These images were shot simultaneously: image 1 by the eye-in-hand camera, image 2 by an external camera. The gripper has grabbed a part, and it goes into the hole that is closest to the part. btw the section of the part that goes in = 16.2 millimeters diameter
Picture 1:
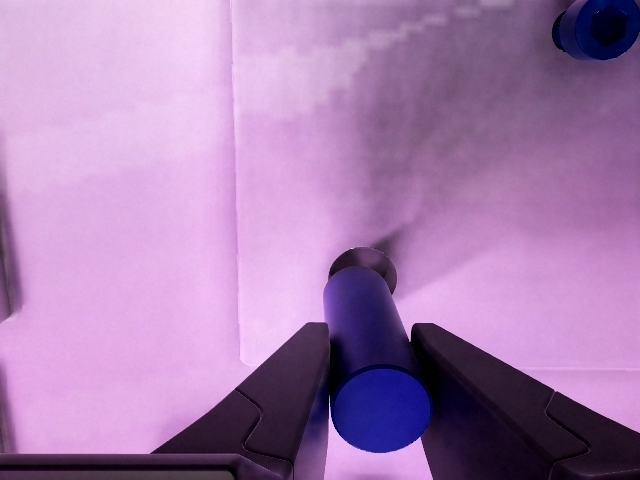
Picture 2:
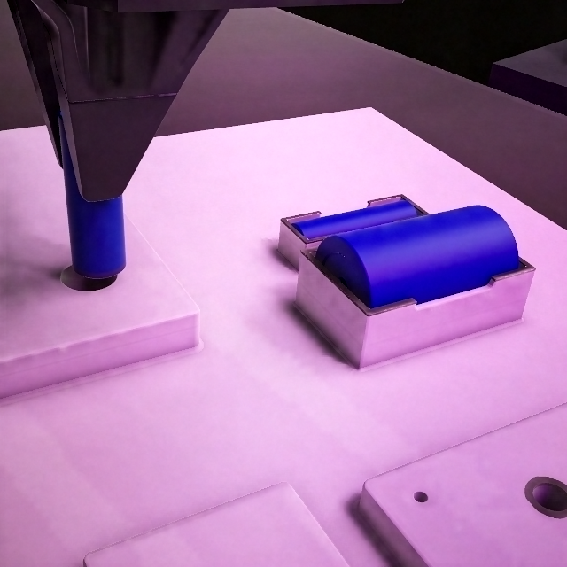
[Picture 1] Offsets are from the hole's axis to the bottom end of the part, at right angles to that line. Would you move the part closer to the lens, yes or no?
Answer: Yes
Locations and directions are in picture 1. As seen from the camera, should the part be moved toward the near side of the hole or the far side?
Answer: near
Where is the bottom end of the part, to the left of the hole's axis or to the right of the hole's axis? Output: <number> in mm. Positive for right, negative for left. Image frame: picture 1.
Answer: -2.4
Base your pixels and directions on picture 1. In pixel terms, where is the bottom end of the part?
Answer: [356, 296]
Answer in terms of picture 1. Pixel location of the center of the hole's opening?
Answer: [362, 279]
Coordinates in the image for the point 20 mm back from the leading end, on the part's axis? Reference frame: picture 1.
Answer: [363, 332]
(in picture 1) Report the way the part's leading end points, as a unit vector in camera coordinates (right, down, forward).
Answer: [-0.01, -0.27, 0.96]
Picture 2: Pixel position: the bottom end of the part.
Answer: [99, 265]
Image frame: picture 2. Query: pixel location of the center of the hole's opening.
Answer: [89, 275]
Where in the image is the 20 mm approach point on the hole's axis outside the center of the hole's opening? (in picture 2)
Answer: [85, 218]
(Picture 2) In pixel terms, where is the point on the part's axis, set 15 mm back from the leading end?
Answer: [96, 222]
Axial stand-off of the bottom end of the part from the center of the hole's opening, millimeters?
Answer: 4.0 mm
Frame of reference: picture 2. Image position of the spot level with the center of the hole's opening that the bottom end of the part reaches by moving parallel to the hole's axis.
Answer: [100, 276]
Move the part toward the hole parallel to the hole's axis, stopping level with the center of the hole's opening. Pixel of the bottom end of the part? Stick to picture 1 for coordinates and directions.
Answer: [354, 290]
